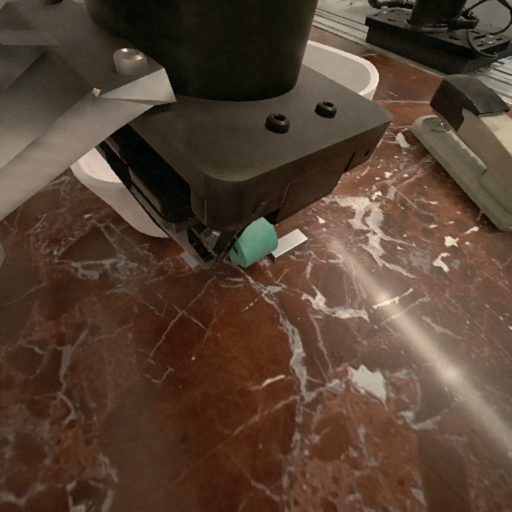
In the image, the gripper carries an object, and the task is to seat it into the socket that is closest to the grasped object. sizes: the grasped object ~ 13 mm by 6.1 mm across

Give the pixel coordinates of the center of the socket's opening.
(231,244)
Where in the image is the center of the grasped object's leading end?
(218,242)
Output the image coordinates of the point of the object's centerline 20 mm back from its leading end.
(192,261)
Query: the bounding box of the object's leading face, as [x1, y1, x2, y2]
[210, 233, 225, 250]
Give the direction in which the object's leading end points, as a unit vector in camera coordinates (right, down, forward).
[0.73, -0.60, 0.33]
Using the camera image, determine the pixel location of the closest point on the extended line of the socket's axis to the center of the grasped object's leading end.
(222,248)
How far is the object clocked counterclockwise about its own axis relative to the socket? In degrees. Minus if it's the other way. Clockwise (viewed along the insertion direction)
+13
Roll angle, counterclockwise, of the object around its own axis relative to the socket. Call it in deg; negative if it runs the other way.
+13
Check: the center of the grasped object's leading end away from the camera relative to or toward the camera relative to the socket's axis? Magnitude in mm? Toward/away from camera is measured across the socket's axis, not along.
Hard to tell from this view: somewhere between 3.0 mm toward and 9.0 mm away. I'd look again from closer, or from another side.
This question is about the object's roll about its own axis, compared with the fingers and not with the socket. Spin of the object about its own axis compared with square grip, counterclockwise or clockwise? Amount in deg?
counterclockwise, 8°
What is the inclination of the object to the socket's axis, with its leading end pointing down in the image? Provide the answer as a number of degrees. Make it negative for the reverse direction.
-8
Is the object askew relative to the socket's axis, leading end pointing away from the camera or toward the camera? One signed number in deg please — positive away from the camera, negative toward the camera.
+4
